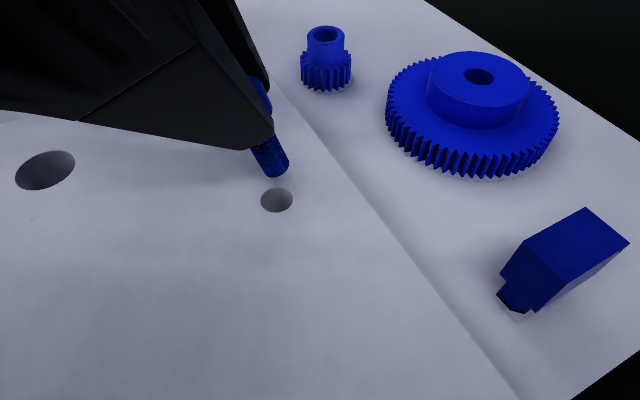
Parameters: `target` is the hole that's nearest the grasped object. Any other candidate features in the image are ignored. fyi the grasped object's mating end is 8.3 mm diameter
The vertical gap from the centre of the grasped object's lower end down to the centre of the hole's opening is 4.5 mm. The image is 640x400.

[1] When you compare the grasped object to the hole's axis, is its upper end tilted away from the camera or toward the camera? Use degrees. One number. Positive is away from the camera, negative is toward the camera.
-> -1

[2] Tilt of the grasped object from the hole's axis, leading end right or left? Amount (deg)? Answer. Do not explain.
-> Right, 15°

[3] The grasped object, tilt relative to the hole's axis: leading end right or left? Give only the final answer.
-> Right

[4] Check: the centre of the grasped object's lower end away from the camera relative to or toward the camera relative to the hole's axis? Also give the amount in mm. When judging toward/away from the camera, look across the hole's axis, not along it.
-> Away, 8.5 mm

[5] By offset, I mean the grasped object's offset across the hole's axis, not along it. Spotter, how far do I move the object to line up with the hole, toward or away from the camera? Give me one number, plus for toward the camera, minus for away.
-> +8.5 mm

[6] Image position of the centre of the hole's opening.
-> (276, 199)

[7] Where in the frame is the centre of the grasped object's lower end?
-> (276, 166)

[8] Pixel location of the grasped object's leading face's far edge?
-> (275, 156)

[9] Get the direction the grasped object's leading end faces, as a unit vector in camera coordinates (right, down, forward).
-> [0.26, 0.56, 0.79]

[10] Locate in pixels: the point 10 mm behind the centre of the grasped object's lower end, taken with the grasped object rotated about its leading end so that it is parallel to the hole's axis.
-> (273, 141)

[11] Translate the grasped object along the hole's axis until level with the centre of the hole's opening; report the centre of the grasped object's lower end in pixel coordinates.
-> (278, 177)

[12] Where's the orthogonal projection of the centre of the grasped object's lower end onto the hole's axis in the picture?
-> (275, 189)

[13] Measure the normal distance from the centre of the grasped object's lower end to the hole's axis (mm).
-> 8.6 mm
